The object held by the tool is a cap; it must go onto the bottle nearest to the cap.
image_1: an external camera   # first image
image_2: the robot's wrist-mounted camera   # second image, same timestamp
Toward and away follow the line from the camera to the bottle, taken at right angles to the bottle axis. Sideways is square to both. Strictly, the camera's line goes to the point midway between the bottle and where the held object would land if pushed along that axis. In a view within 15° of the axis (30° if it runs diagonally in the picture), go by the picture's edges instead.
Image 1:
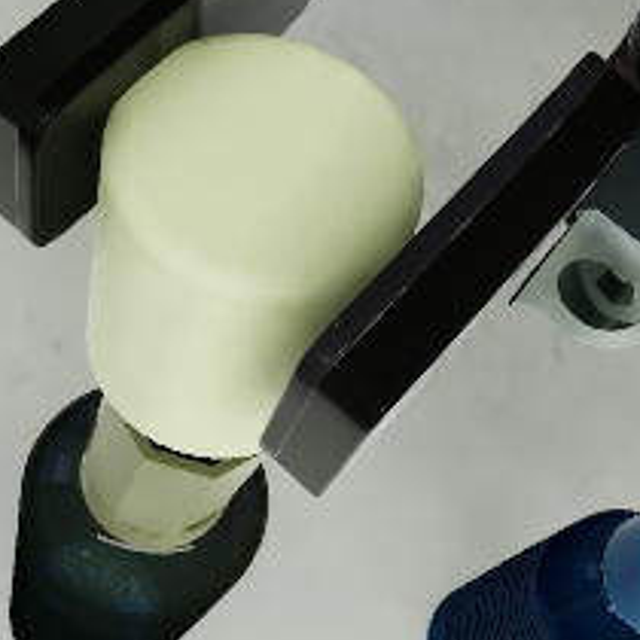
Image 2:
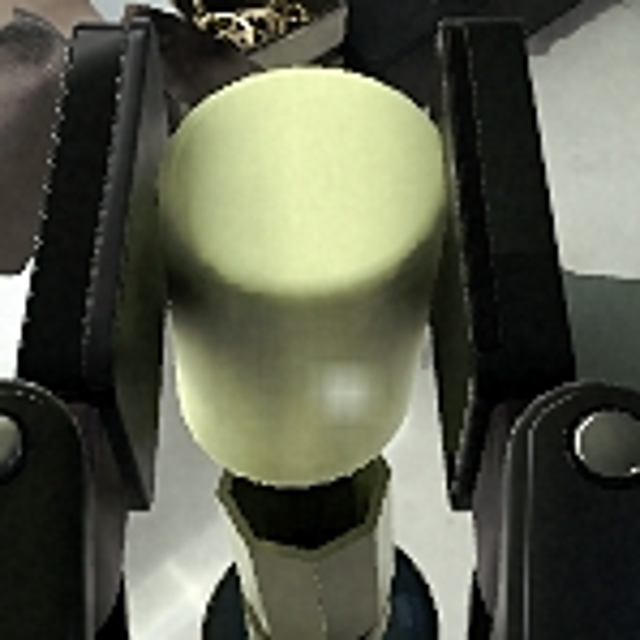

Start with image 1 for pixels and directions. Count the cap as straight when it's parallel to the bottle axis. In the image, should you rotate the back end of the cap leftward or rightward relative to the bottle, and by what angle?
Rightward, 4°

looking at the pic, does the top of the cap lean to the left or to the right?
left

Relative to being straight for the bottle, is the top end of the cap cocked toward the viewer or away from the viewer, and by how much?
Away from the viewer, 3°

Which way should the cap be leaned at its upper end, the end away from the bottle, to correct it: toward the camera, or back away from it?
Toward the camera

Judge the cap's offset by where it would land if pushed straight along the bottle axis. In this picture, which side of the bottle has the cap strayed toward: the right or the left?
It has strayed toward the left.

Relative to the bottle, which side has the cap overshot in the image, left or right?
Left

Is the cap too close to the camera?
Yes.

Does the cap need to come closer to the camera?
No.

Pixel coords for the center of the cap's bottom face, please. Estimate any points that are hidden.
[212, 345]

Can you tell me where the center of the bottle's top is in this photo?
[200, 387]

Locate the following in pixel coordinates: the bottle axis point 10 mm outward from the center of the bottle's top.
[217, 357]

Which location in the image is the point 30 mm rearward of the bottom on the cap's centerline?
[271, 186]

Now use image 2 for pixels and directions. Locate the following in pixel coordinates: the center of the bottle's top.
[304, 482]

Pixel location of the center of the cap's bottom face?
[296, 384]

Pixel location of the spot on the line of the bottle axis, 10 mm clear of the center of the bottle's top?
[298, 441]

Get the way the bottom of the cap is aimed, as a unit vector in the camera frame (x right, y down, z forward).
[-0.02, 0.52, 0.85]

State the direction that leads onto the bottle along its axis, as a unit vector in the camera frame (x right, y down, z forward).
[0.05, 0.55, 0.83]

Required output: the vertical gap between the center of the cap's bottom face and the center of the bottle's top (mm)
18 mm

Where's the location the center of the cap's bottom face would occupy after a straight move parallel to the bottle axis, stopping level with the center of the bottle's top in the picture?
[307, 462]

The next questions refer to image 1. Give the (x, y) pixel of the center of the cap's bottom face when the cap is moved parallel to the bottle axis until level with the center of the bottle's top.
[182, 400]
